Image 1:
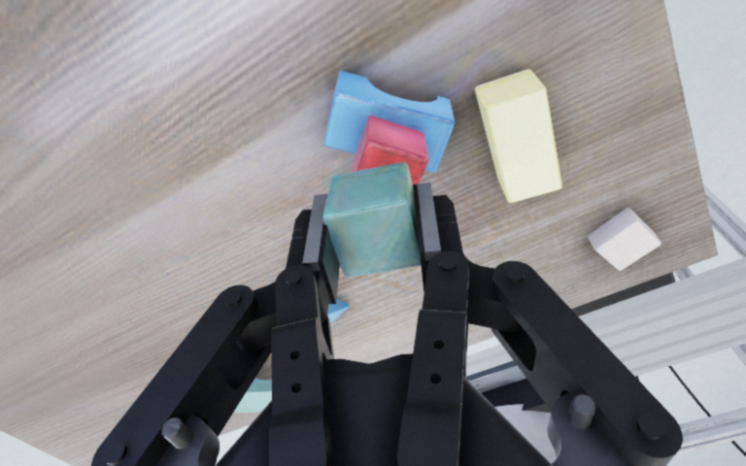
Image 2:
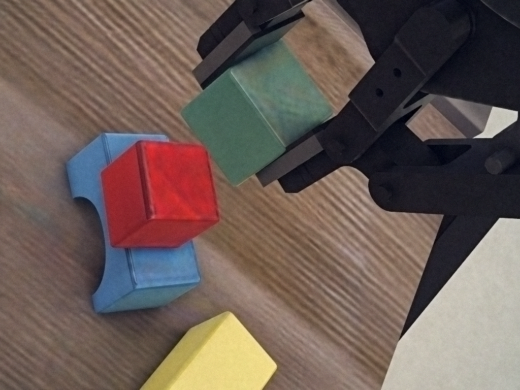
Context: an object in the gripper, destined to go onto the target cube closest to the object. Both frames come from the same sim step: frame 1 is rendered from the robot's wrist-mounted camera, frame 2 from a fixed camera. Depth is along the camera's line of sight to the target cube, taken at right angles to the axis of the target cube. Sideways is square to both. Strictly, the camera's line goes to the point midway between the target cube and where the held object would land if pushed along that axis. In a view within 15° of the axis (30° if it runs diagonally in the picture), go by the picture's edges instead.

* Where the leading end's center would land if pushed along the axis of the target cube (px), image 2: (188,162)
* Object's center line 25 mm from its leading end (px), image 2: (276,97)
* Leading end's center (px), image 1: (377,198)
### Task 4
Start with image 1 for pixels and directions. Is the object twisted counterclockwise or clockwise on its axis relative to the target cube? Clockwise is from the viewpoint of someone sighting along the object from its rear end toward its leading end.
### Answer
Counterclockwise
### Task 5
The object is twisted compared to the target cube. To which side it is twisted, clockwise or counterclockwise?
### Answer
Counterclockwise
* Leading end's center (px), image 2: (231,131)
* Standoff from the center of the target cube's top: 26 mm
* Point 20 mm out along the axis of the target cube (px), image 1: (388,202)
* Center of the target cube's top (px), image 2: (182,179)
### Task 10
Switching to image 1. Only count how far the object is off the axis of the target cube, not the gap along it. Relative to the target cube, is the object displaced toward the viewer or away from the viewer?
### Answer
Toward the viewer
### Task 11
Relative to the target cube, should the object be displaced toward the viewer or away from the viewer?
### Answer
Away from the viewer
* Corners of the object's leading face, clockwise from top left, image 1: (330,175), (407,159), (421,221), (349,233)
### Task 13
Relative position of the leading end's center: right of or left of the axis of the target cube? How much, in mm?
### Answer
Left, 5 mm
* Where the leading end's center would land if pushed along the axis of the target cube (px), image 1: (377,166)
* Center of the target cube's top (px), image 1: (388,178)
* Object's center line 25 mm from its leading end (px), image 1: (375,236)
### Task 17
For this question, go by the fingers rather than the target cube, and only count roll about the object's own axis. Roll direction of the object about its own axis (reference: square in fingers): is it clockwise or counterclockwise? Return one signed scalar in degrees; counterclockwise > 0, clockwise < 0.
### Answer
+6
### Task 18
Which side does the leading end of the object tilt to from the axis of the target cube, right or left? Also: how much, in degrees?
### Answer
Right, 1 deg
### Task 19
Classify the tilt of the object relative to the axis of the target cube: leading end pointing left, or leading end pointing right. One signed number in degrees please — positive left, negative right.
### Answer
-1
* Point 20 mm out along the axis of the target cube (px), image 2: (214,157)
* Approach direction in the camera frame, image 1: [0.01, -0.61, 0.79]
